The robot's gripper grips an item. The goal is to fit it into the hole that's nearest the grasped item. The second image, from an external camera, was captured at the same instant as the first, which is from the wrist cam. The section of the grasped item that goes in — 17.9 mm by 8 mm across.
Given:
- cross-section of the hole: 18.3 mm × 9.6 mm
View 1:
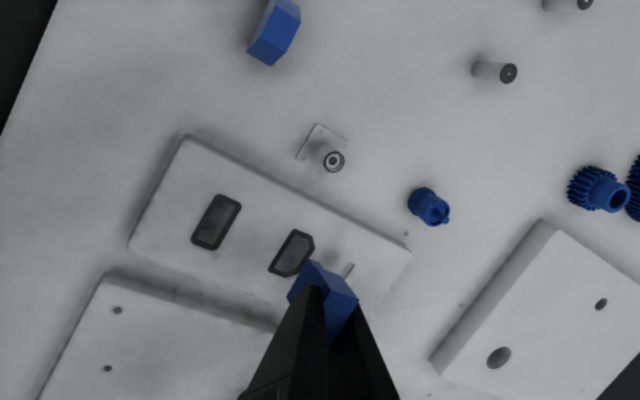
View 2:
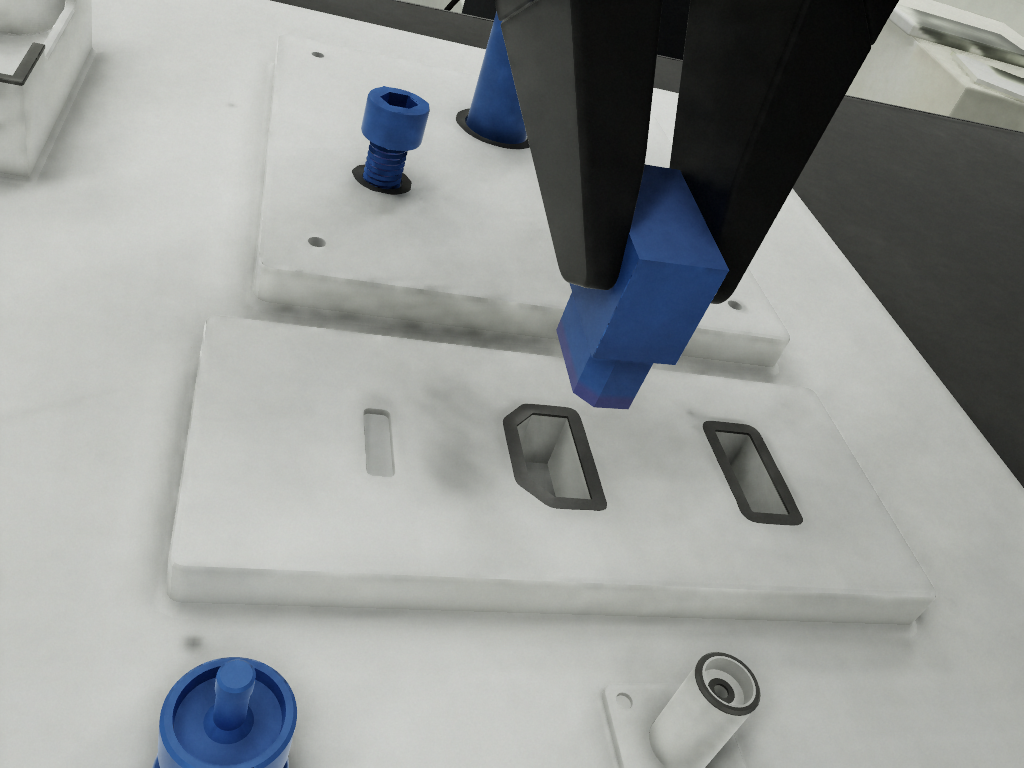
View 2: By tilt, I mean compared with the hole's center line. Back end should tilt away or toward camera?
away
